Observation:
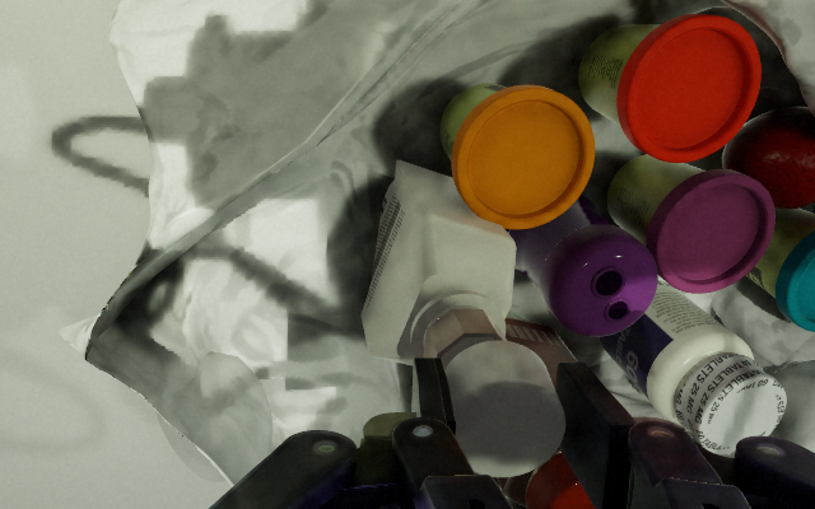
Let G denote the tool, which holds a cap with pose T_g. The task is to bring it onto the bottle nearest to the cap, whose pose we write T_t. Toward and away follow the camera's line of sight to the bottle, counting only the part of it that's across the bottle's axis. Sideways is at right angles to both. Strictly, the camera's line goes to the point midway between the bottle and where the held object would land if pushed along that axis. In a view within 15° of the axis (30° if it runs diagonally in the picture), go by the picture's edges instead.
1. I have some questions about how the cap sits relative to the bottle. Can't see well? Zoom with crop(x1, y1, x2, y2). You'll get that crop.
crop(370, 250, 580, 460)
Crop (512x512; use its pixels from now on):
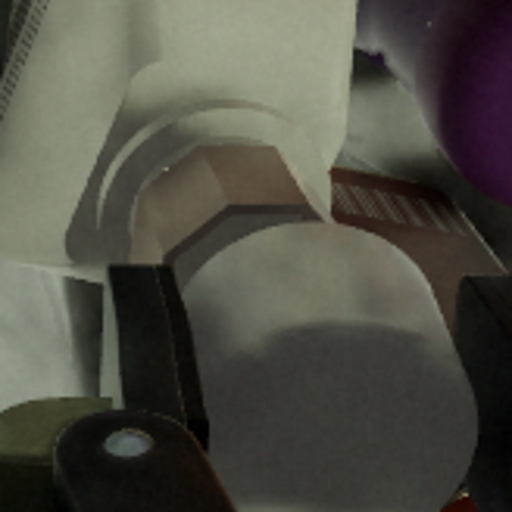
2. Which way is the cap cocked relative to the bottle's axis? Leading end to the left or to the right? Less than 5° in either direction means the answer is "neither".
right
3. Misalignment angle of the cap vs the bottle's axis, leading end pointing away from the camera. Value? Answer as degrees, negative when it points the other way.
6
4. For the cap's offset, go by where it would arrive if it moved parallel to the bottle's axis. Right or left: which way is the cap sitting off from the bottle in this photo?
right
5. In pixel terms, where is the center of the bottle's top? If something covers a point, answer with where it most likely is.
(254, 290)
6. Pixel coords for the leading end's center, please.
(303, 340)
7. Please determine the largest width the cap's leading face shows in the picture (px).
274
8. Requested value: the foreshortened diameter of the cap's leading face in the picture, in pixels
227
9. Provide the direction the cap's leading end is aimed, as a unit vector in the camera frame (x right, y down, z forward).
[-0.03, -0.37, 0.93]
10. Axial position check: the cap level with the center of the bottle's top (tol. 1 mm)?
no
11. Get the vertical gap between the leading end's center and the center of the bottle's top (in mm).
10.9
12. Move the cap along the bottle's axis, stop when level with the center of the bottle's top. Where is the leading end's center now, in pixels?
(275, 285)
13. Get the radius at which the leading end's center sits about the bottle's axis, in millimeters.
2.5
